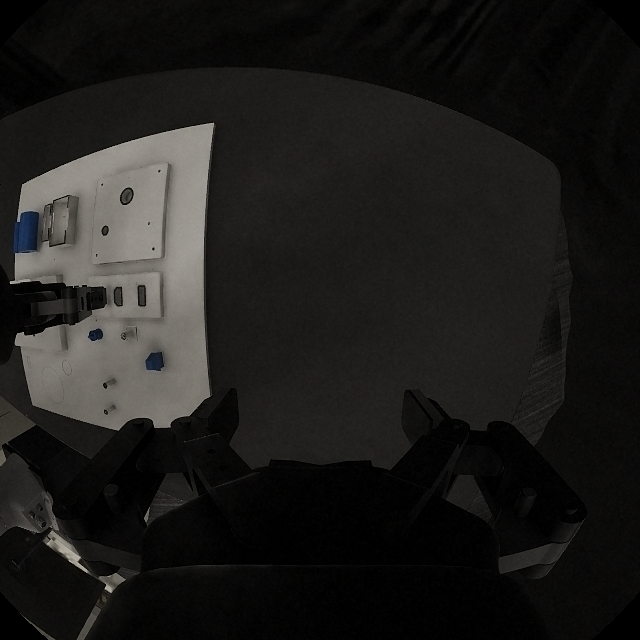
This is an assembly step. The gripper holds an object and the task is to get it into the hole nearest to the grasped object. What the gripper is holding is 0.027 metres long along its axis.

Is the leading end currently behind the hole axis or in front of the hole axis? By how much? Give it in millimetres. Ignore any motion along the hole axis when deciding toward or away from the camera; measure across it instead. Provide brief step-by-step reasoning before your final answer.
Leading end at (104, 295), hole at (118, 296)
Gap along the axis ≈ 31.1 mm
Pushed straight in, it lands at (121, 294)
Its miss has a component of 3.1 px toward the viewer
Scale that way ≈ 0.61 px/mm
Offset = 3.1 / 0.61 = 5.1 mm
Answer: 5.1 mm in front

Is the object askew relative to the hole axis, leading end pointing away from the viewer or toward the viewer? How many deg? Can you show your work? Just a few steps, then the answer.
If it were straight, the object would be seen about 43° from end-on
It's seen about 43° from end-on
Its rear end leans 43 - 43 = 0°
Answer: 0 deg
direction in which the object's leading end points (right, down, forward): [0.00, -0.16, 0.99]
